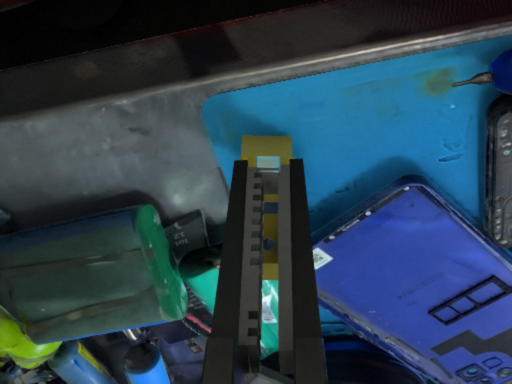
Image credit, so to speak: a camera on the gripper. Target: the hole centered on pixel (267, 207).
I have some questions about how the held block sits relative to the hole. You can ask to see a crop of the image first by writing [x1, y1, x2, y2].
[190, 140, 330, 280]
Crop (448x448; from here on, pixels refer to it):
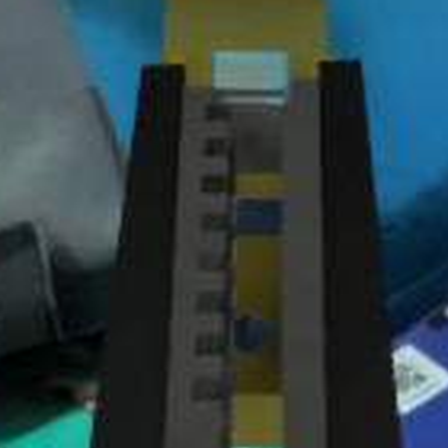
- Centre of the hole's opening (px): [249, 216]
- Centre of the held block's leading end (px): [256, 159]
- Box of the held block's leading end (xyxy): [218, 141, 293, 177]
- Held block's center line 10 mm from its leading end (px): [258, 89]
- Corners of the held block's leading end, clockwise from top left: [219, 141], [292, 142], [293, 177], [218, 176]
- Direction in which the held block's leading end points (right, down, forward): [0.00, 0.57, 0.82]
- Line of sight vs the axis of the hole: 33 degrees
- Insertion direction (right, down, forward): [-0.01, 0.57, 0.82]
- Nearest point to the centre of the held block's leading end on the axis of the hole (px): [256, 82]
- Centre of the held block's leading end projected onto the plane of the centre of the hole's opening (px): [248, 289]
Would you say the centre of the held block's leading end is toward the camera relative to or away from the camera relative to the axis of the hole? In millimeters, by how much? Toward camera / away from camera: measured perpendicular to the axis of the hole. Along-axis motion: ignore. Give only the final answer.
Toward, 8 mm
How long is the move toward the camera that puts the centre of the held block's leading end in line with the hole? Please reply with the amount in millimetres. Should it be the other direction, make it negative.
-8
